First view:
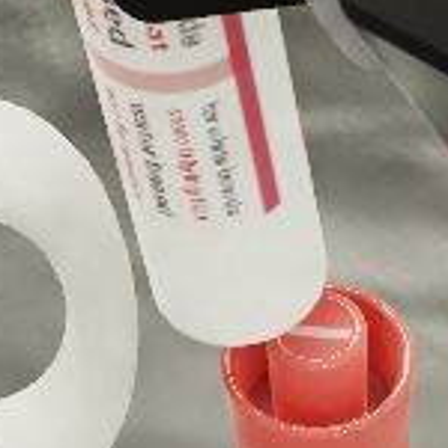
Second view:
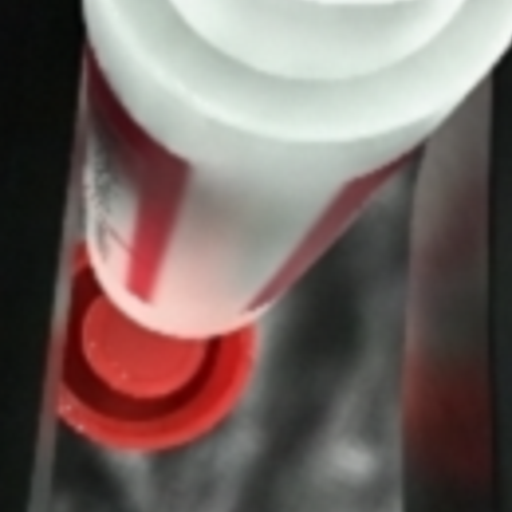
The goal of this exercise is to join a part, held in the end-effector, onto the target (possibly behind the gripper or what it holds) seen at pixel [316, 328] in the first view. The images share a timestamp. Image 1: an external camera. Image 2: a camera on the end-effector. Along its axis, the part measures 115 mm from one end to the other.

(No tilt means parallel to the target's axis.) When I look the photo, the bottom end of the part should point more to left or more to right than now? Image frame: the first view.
left
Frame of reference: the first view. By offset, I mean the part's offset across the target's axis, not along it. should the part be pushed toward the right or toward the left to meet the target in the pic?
toward the right
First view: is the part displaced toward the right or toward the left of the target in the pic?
toward the left
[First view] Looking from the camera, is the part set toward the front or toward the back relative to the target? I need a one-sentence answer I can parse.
It is set toward the back.
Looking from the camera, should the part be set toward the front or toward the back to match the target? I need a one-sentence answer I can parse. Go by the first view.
It should be set toward the front.
